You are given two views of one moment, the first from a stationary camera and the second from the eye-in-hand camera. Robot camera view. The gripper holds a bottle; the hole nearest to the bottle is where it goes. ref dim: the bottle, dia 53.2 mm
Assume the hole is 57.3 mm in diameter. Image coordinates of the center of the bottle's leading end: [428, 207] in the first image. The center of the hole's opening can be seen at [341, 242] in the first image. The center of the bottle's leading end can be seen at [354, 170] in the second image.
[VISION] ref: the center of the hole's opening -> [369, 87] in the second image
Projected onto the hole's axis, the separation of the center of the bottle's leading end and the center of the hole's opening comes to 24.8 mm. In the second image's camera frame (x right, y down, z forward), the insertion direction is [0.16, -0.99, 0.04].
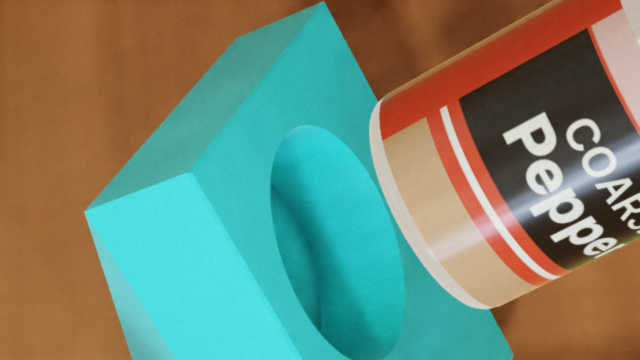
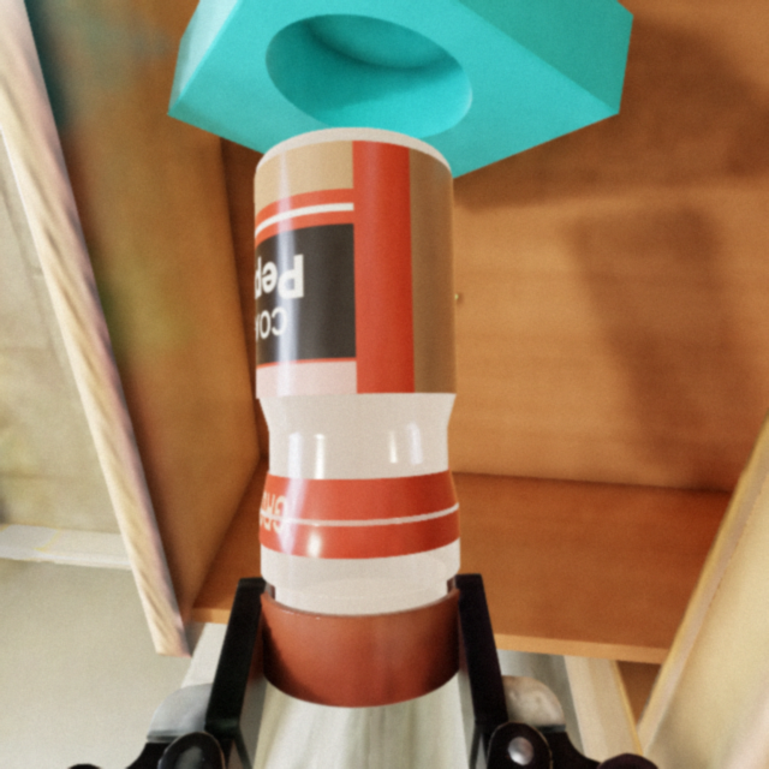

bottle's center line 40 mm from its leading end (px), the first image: [586, 124]
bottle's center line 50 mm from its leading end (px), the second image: [357, 353]
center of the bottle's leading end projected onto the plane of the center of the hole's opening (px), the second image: [368, 82]
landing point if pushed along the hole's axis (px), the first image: [335, 238]

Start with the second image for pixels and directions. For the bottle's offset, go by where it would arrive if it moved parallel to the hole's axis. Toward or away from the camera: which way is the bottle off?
Toward the camera

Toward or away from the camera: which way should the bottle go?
Away from the camera

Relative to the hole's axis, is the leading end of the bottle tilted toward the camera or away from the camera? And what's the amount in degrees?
away, 2°

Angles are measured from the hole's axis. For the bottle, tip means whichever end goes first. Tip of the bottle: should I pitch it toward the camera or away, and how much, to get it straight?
Toward, 2°

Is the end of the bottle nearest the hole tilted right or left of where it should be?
left

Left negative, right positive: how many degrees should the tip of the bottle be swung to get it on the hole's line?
10°
